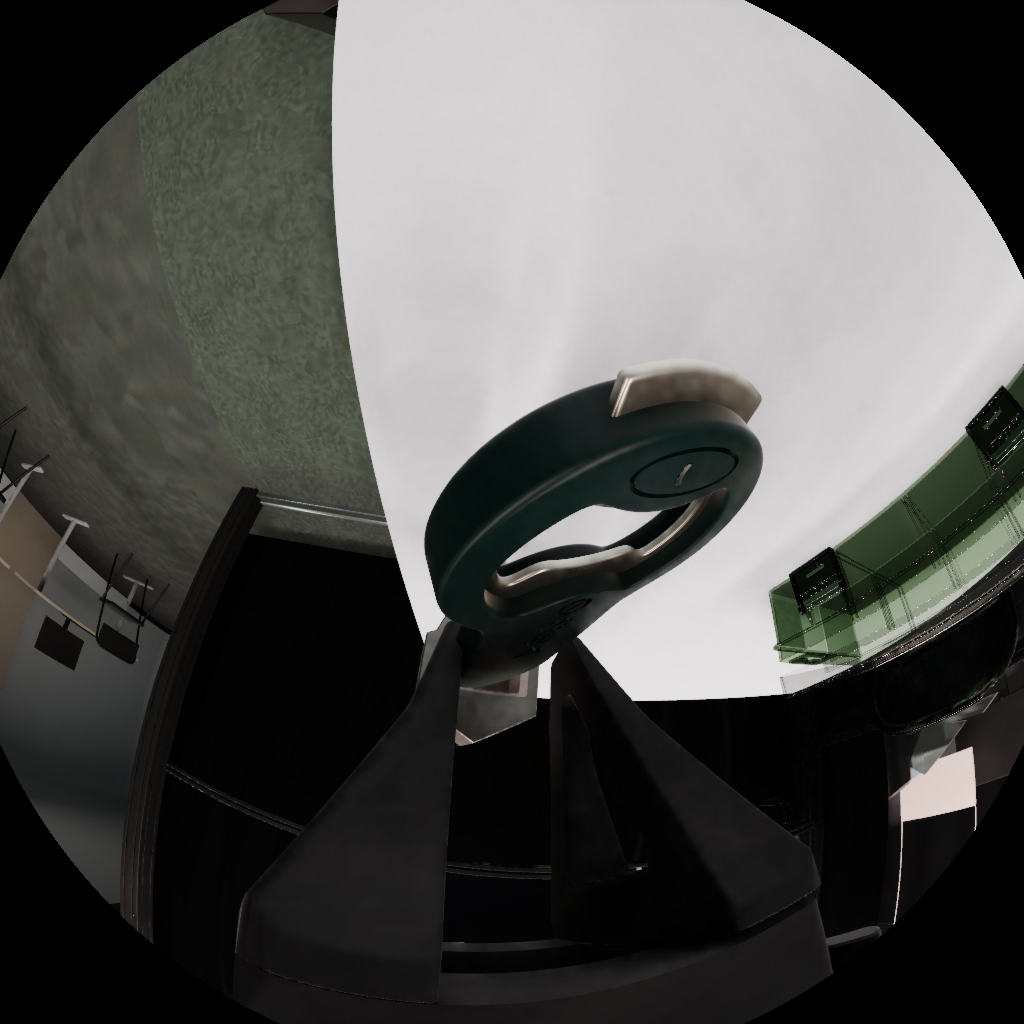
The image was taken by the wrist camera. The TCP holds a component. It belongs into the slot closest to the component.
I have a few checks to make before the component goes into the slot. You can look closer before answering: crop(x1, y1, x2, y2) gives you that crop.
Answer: crop(370, 500, 660, 790)
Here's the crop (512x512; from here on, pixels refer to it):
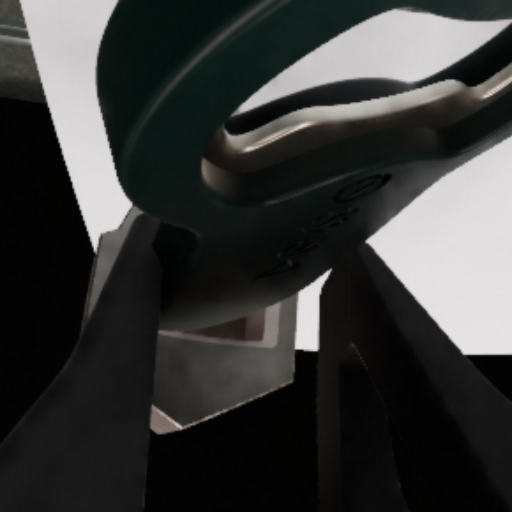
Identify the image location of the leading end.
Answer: x=210, y=299
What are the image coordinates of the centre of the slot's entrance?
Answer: x=196, y=309
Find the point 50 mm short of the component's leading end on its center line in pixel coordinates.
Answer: x=312, y=177
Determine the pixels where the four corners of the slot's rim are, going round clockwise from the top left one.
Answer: x=129, y=271, x=266, y=295, x=263, y=344, x=121, y=322
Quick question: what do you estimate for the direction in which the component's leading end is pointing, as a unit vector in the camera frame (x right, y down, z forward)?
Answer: [-0.26, 0.60, 0.76]
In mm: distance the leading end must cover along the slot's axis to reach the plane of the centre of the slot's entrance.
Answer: 15.0 mm
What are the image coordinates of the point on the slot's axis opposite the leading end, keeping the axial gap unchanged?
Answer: x=214, y=290
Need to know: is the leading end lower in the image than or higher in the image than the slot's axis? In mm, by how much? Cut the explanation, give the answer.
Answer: Lower, 1.7 mm
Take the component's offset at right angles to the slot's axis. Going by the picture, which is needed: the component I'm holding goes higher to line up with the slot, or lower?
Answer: higher
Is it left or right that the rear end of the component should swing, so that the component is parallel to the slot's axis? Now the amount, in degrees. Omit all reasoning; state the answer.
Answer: Right, 0.7°
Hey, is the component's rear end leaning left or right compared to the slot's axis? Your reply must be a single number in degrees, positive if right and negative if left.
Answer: -0.7
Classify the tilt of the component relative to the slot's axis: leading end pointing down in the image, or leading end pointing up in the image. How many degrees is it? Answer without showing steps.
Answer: Down, 1.0°
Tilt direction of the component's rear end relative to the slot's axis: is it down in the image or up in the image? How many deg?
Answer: Up, 1.0°
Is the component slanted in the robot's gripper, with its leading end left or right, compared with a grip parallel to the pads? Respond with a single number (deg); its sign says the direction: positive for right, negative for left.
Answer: -1.1
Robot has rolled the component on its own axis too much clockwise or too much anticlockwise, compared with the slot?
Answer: anticlockwise
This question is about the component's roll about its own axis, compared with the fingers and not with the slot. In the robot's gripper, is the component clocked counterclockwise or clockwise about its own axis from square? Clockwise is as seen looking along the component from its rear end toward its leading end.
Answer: Counterclockwise
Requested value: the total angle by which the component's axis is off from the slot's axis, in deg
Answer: 1.2°
